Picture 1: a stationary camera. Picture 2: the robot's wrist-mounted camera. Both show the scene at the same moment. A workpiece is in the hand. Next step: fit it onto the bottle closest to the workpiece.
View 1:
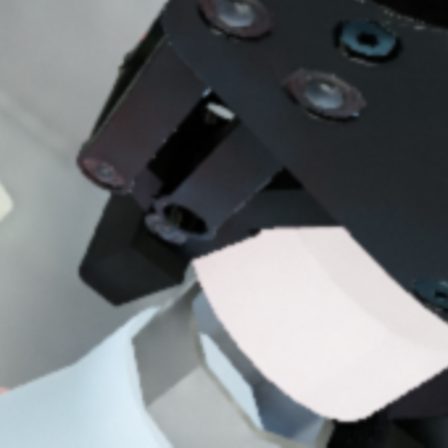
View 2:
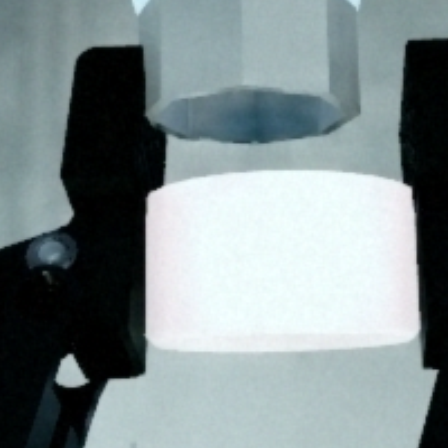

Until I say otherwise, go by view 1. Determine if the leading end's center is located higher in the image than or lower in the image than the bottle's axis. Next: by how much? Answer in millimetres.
higher, 3.8 mm
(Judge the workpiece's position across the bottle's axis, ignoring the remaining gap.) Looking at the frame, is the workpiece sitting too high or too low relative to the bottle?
Too high
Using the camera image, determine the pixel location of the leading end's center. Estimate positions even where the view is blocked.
(281, 295)
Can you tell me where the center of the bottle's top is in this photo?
(259, 355)
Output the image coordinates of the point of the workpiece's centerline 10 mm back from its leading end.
(331, 256)
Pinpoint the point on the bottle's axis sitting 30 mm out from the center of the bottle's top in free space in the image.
(415, 238)
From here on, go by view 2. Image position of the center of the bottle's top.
(250, 117)
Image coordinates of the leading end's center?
(281, 199)
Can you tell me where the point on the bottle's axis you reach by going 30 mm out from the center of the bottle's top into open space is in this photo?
(256, 389)
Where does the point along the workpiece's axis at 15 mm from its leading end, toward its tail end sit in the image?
(284, 334)
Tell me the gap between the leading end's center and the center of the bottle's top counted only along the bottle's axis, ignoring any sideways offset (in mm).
9.1 mm
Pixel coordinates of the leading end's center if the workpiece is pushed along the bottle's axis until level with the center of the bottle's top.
(279, 121)
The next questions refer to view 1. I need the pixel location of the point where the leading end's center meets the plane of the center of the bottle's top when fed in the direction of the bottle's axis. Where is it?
(239, 328)
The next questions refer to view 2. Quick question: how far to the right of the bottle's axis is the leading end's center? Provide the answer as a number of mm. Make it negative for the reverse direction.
3.2
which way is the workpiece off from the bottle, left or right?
right
